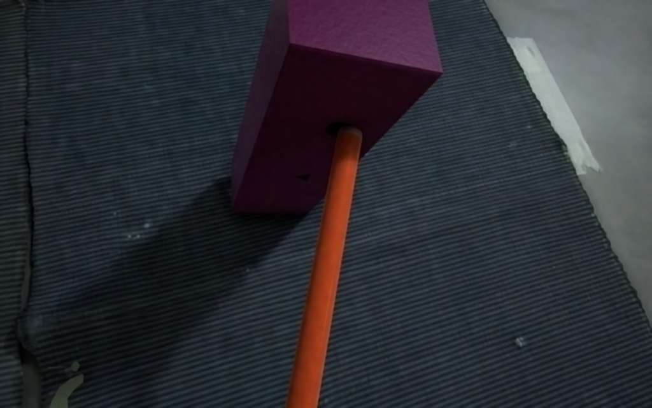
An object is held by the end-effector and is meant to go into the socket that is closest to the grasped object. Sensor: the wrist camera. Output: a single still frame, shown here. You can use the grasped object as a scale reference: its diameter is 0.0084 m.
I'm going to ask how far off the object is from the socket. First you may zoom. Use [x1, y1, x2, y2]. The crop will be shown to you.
[300, 110, 400, 210]
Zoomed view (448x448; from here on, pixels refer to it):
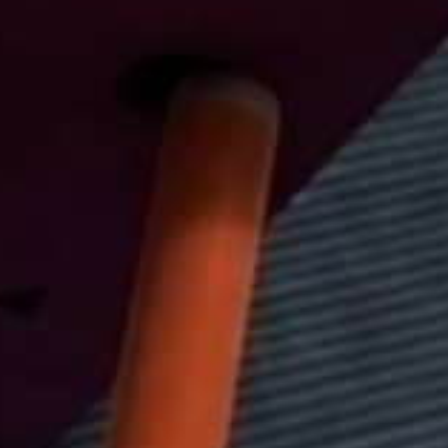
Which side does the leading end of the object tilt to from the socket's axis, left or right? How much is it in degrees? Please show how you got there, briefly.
Leading end at [226, 101]
10 mm back along its center line: [205, 217]
If it were straight, that would be at [240, 219]
The difference has a component of 34.4 px left
At about 13.45 px/mm, that's 34.4 / 13.45 = 2.6 mm
Its tail end leans asin(2.6 / 10) = 15° that way, so its leading end points right
Answer: 15° right
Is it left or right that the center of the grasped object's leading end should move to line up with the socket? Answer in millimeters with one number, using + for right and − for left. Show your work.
Leading end at [226, 101], socket at [174, 84]
Gap along the axis ≈ 2.7 mm
Pushed straight in, it lands at [222, 69]
Its miss has a component of 49.7 px right
Scale that way ≈ 12.93 px/mm
Offset = 49.7 / 12.93 = 3.8 mm
Answer: -3.8
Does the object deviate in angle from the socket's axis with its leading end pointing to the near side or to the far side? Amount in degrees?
2° to the far side
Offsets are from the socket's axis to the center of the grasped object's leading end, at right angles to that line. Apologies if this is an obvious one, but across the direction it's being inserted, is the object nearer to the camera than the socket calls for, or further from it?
nearer
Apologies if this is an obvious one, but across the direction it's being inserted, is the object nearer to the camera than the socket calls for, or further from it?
nearer
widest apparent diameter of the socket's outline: 122 px
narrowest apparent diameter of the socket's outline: 63 px
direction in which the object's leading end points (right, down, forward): [0.18, -0.93, 0.33]
